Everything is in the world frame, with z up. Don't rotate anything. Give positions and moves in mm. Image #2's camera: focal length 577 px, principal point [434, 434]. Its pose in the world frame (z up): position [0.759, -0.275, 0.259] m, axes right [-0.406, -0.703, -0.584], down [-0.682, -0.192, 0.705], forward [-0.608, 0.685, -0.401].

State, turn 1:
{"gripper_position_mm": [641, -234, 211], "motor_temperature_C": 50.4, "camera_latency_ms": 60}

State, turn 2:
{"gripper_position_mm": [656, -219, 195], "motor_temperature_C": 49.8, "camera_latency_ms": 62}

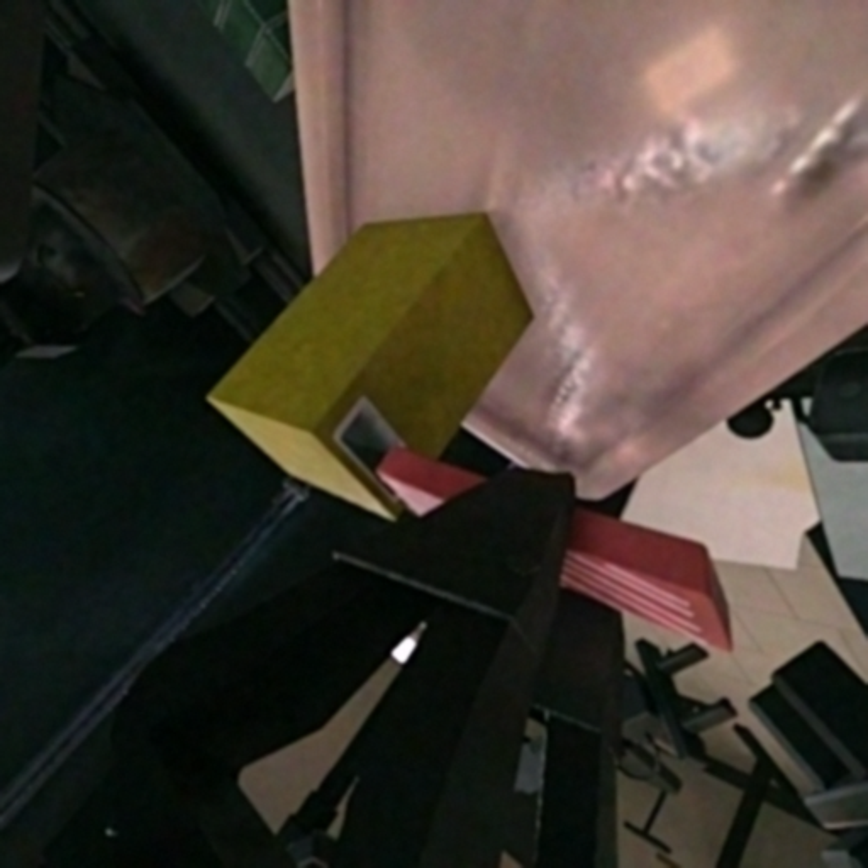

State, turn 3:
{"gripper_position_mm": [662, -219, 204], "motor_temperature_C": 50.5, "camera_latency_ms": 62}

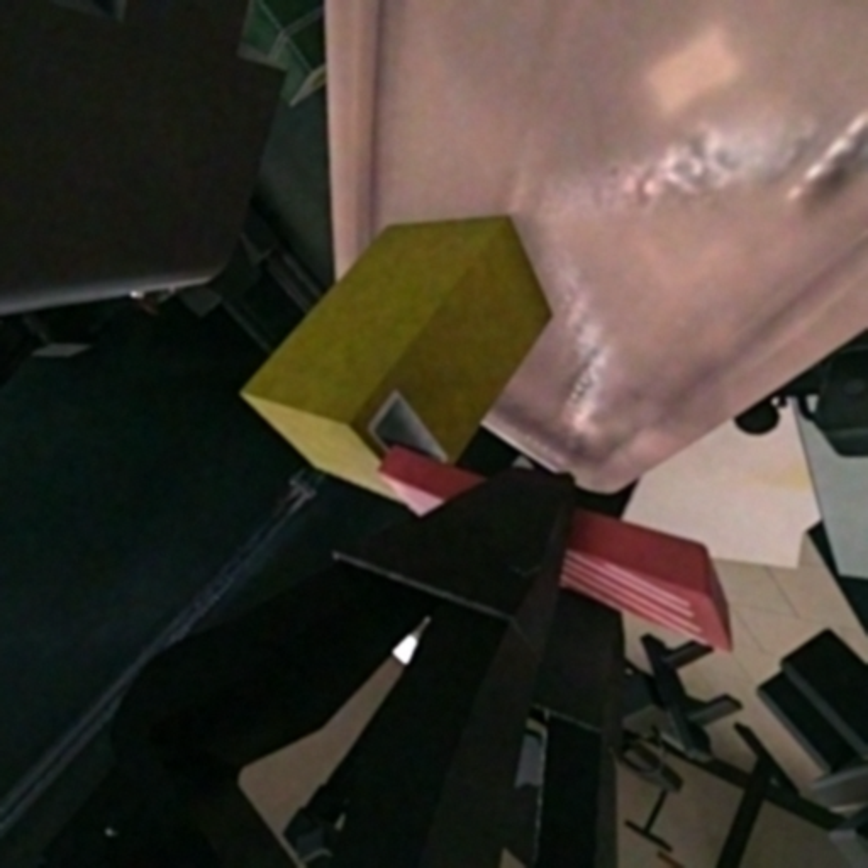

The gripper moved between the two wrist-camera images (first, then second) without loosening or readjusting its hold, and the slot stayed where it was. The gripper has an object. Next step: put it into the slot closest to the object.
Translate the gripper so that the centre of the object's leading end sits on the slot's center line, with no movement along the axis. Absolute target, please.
[663, -219, 193]

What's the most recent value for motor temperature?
50.5 C

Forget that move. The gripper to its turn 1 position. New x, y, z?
[641, -234, 211]
